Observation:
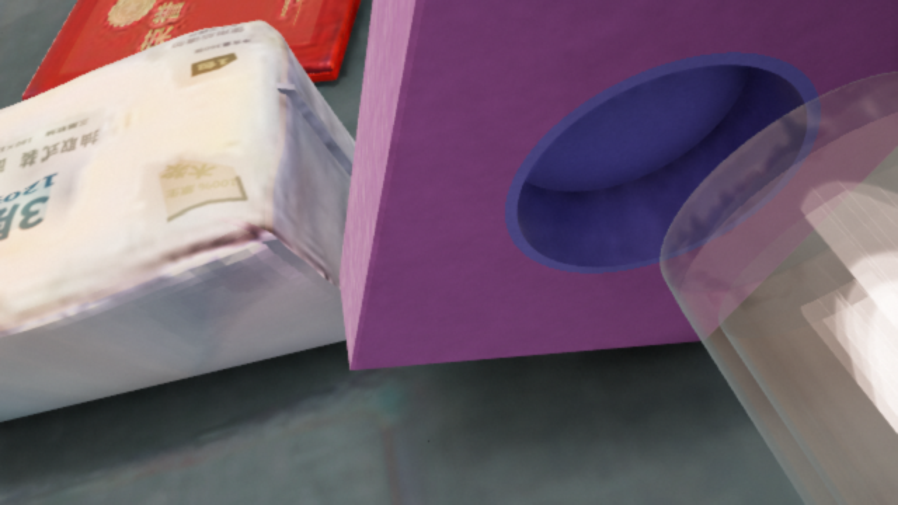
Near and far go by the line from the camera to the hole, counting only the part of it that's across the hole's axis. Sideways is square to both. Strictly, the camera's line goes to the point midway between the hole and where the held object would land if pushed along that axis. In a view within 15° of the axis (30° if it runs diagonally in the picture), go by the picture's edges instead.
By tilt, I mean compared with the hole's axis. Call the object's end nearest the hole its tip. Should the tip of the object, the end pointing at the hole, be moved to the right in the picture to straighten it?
Yes

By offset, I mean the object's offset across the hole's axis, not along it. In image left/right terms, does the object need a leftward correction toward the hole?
Yes

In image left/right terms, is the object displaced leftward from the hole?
No
